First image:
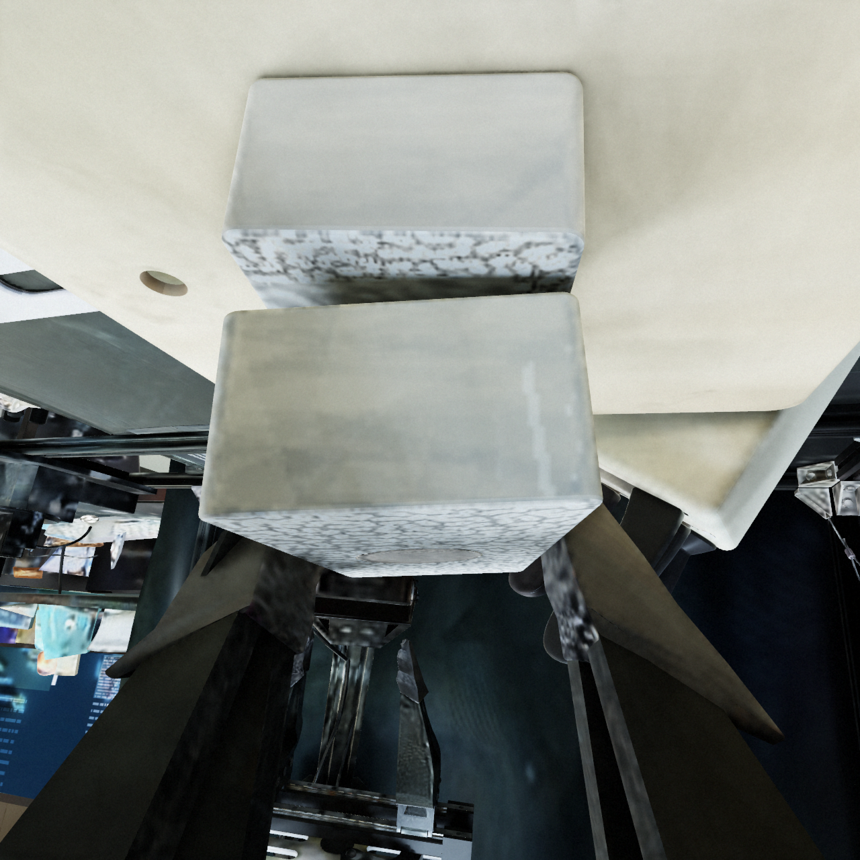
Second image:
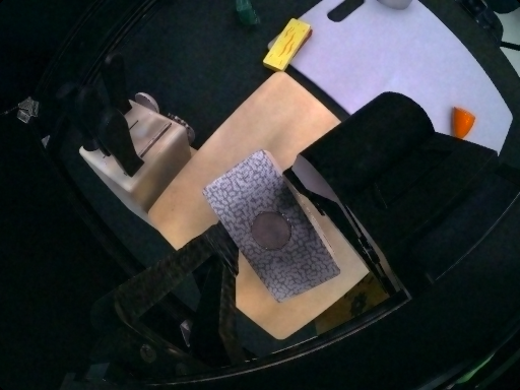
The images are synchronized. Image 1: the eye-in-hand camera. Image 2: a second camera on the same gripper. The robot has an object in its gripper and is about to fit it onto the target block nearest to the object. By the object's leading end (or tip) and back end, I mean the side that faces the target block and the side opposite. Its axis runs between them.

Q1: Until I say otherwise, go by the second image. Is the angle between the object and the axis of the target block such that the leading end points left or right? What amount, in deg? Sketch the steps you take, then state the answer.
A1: Leading end at (276, 221)
20 mm back along its center line: (271, 233)
If it were straight, that would be at (275, 230)
The difference has a component of 3.7 px left
At about 2.17 px/mm, that's 3.7 / 2.17 = 1.7 mm
Its back end leans asin(1.7 / 20) = 5° that way, so its leading end points right
So: 5 degrees right
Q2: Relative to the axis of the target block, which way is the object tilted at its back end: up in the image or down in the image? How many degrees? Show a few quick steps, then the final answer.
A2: Leading end at (276, 221)
20 mm back along its center line: (271, 233)
If it were straight, that would be at (275, 230)
The difference has a component of 2.9 px down in the image
At about 2.1 px/mm, that's 2.9 / 2.1 = 1.4 mm
Its back end leans asin(1.4 / 20) = 4° that way, so its leading end points up in the image
So: 4 degrees down
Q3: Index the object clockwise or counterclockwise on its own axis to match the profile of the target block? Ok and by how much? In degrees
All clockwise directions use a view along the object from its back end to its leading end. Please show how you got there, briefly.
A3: Across its leading end, its midline runs from (241, 167) to (308, 271)
Matched to the target block, that would run from (240, 168) to (309, 270)
So it's rolled about 1° clockwise
So: 1 degree counterclockwise
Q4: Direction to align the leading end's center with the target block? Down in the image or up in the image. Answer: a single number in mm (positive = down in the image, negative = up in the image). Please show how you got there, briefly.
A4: Leading end at (276, 221), target block at (279, 224)
Gap along the axis ≈ 5.4 mm
Pushed straight on, it lands at (276, 219)
Its miss has a component of 4.5 px up in the image
Scale that way ≈ 1.71 px/mm
Offset = 4.5 / 1.71 = 2.6 mm
So: 2.6
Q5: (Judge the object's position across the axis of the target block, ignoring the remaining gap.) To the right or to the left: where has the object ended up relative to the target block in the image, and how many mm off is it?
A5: To the left, 1.5 mm
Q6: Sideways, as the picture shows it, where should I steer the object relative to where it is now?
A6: Further right
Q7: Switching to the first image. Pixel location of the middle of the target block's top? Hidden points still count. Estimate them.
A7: (424, 382)
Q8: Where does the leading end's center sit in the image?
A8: (421, 421)
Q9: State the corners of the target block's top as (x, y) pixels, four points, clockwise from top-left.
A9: (203, 227), (594, 233), (525, 452), (354, 443)
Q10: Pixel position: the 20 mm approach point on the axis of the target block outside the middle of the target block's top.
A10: (413, 508)
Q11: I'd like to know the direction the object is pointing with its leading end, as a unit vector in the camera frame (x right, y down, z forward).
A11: [-0.03, -0.94, 0.33]
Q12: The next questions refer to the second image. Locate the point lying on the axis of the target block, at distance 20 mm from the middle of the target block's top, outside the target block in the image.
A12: (278, 233)
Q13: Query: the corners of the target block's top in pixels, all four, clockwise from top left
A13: (218, 190), (271, 153), (338, 255), (285, 287)
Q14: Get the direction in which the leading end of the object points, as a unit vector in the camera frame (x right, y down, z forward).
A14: [0.19, -0.15, 0.97]
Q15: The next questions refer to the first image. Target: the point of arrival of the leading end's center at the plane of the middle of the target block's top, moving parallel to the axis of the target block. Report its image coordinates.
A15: (424, 389)
